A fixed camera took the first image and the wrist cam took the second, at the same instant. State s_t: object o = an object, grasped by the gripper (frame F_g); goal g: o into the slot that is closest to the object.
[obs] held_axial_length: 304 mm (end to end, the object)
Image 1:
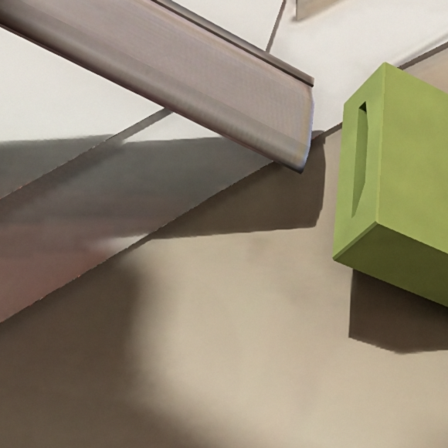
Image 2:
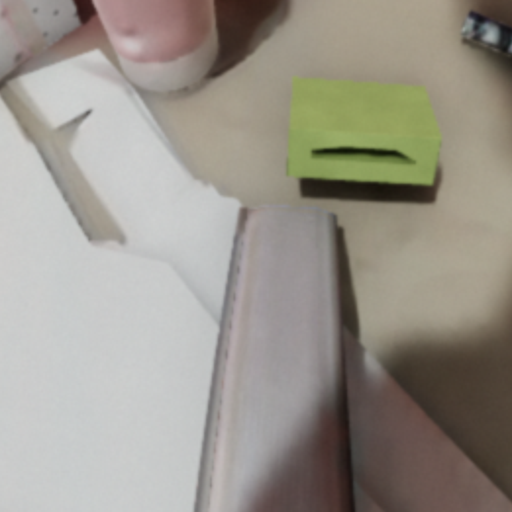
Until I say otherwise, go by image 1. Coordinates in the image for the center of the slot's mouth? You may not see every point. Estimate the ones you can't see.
[361, 155]
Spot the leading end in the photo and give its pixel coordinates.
[309, 123]
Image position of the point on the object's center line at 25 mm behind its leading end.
[224, 79]
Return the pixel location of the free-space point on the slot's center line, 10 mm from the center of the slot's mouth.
[323, 138]
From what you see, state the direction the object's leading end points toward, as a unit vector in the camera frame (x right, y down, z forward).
[0.83, 0.35, 0.44]
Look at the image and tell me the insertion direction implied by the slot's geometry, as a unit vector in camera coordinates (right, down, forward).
[0.86, 0.33, 0.40]
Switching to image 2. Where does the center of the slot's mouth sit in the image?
[364, 154]
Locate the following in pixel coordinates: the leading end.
[287, 210]
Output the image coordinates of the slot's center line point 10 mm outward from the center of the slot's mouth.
[366, 172]
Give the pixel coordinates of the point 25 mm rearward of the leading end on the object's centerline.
[285, 256]
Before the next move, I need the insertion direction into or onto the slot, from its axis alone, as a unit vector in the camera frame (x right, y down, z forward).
[-0.06, -0.51, 0.86]
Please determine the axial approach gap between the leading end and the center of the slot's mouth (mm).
3.6
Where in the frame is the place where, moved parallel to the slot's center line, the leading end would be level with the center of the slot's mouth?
[288, 203]
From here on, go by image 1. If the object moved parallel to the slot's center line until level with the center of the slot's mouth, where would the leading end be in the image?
[321, 129]
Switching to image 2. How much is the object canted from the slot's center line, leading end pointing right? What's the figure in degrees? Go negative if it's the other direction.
-0.2
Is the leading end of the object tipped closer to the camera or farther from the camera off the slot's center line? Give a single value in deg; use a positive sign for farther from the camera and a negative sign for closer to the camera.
3.1
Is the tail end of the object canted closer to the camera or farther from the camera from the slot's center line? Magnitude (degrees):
3.1° closer
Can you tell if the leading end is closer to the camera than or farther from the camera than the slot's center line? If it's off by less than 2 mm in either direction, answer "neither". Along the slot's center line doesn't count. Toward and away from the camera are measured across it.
farther
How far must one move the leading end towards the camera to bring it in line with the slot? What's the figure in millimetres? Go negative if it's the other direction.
17.7
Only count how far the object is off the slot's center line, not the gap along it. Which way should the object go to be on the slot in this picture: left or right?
right
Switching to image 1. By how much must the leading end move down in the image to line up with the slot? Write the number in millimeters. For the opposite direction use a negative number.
1.7
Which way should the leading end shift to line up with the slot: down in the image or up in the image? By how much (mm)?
1.7 mm down
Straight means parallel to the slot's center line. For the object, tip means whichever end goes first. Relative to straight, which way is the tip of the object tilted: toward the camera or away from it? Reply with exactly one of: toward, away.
away
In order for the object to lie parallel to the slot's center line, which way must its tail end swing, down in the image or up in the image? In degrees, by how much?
2.3° down
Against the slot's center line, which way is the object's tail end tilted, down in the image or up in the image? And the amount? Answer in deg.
2.3° up
